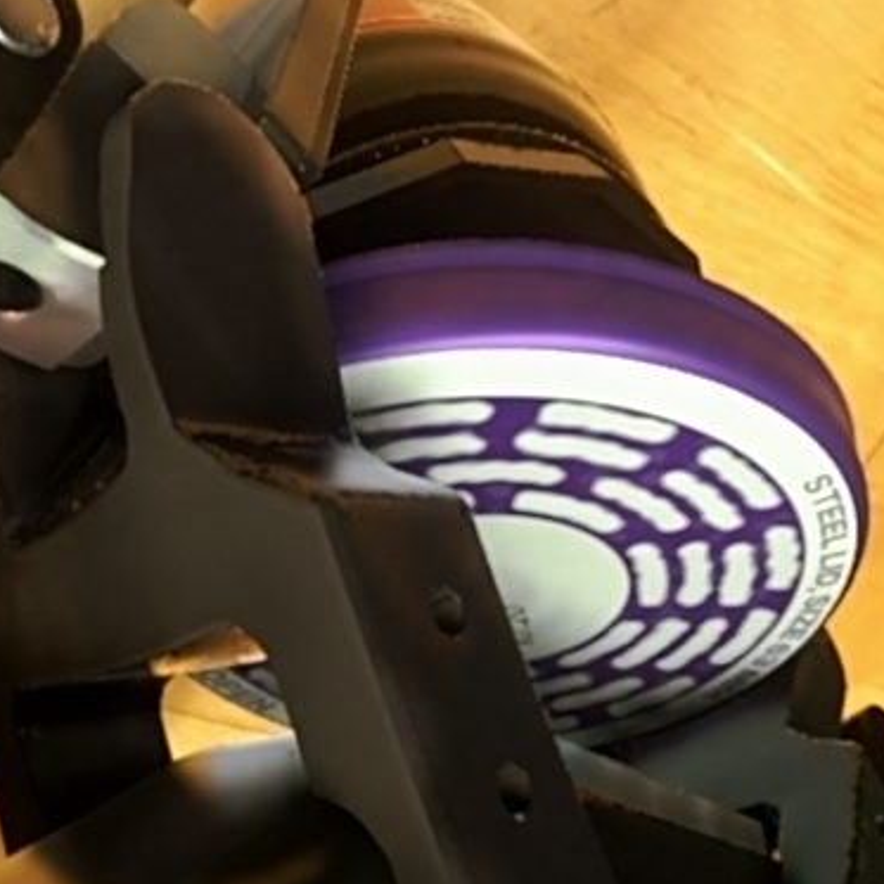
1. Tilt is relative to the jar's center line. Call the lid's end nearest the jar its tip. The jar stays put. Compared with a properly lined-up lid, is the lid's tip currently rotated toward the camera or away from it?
The tip is rotated 7° toward the camera.
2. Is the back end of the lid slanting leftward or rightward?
It slants leftward.
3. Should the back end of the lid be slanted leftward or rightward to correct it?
It should be slanted rightward.
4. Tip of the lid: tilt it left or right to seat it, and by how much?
Left by 18°
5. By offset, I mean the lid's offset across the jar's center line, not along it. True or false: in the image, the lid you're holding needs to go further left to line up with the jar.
False
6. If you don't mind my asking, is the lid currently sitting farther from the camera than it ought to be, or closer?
closer
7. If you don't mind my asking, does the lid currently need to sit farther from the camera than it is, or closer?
farther
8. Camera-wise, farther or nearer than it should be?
Nearer
